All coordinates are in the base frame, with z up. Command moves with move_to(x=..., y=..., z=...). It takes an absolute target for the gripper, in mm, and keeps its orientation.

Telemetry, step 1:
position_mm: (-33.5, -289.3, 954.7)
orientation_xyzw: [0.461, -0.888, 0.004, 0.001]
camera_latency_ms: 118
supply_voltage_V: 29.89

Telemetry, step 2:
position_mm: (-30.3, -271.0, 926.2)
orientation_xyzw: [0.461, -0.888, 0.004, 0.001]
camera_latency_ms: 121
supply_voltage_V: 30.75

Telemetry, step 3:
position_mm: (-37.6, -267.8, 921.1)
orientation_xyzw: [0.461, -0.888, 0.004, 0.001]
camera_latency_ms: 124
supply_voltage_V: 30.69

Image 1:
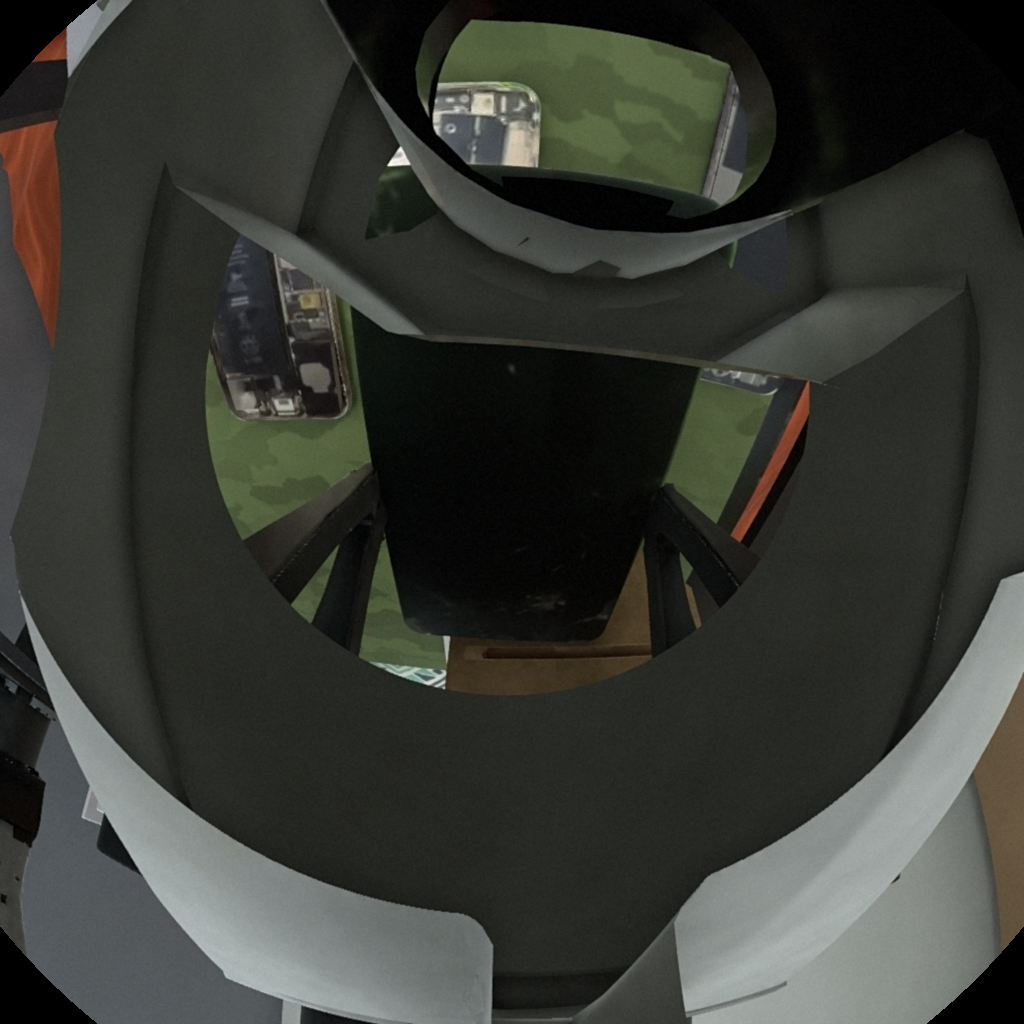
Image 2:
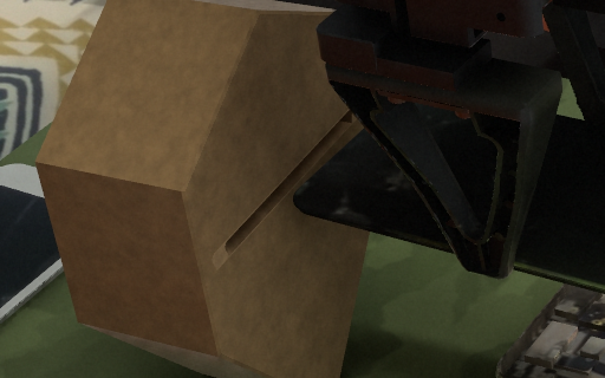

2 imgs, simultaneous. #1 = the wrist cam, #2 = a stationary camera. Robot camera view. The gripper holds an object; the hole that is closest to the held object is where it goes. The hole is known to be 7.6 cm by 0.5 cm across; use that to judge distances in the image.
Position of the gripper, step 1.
(-33.5, -289.3, 954.7)
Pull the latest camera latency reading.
124 ms
